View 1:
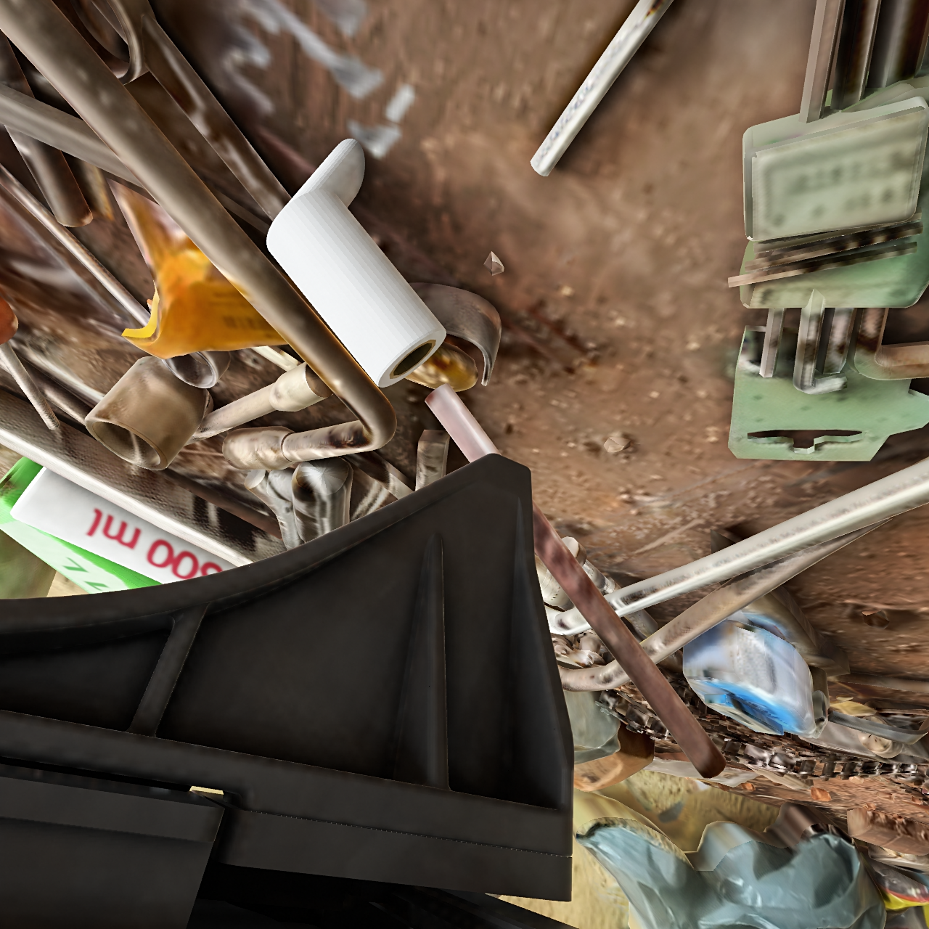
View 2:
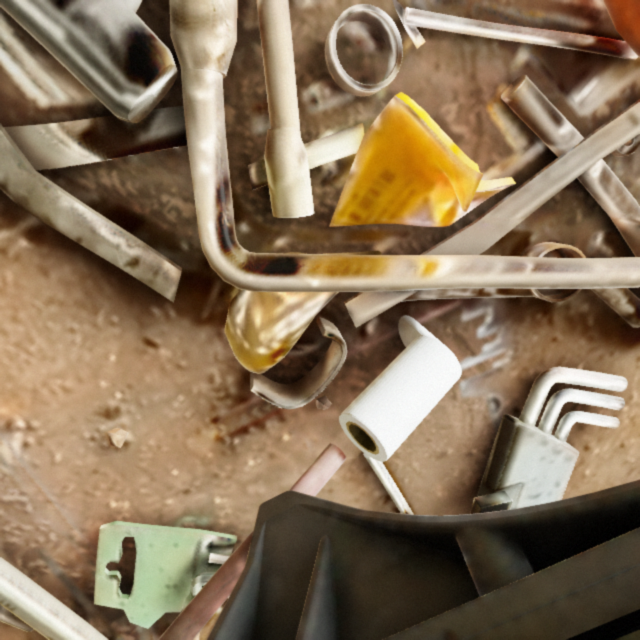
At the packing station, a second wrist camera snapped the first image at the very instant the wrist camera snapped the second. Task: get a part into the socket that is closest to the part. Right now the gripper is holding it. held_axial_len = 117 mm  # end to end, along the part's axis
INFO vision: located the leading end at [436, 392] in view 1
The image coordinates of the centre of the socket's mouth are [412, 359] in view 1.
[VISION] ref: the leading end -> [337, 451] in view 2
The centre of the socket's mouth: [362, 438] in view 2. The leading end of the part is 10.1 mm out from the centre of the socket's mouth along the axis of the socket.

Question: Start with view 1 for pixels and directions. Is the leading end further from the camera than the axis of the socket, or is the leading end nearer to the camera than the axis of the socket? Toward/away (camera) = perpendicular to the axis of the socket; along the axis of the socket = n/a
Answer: Further

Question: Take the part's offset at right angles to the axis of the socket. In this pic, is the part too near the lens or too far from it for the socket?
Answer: Too far

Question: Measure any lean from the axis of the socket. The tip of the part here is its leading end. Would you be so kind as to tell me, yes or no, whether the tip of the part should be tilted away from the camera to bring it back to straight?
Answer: No

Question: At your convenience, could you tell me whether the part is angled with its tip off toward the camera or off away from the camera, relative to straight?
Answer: Away
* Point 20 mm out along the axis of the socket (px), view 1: [460, 419]
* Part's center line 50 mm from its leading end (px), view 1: [550, 546]
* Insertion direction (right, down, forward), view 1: [-0.63, -0.78, 0.03]
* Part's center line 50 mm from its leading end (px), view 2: [234, 572]
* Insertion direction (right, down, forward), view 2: [0.68, -0.59, 0.43]
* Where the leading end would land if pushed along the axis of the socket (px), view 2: [356, 431]
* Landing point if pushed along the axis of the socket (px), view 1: [412, 362]
